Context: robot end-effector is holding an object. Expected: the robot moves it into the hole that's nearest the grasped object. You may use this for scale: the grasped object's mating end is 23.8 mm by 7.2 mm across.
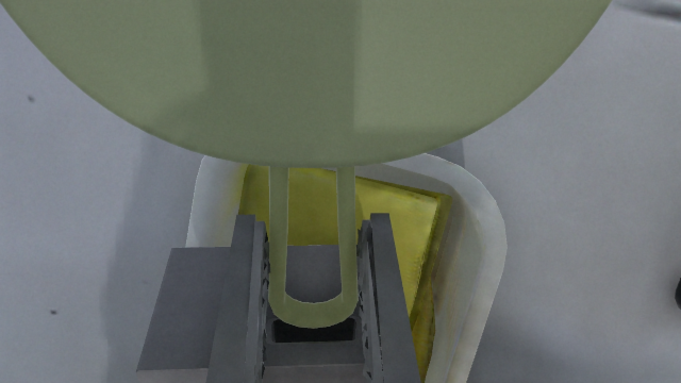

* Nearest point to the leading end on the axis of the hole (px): (314, 321)
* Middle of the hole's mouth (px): (314, 329)

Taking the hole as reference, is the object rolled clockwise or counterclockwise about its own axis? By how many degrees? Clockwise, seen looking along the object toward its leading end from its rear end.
Clockwise, 1 deg

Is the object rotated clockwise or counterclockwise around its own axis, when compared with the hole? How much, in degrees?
Clockwise, 1 deg
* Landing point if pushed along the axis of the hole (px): (313, 329)
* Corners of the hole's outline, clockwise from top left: (271, 319), (356, 317), (358, 340), (270, 343)

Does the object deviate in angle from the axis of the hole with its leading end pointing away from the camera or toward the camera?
Toward
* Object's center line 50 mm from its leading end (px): (311, 169)
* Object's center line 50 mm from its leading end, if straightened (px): (314, 178)
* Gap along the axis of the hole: 3.9 mm
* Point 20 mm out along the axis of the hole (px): (314, 283)
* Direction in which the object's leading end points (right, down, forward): [-0.02, 0.82, 0.57]
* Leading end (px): (313, 320)
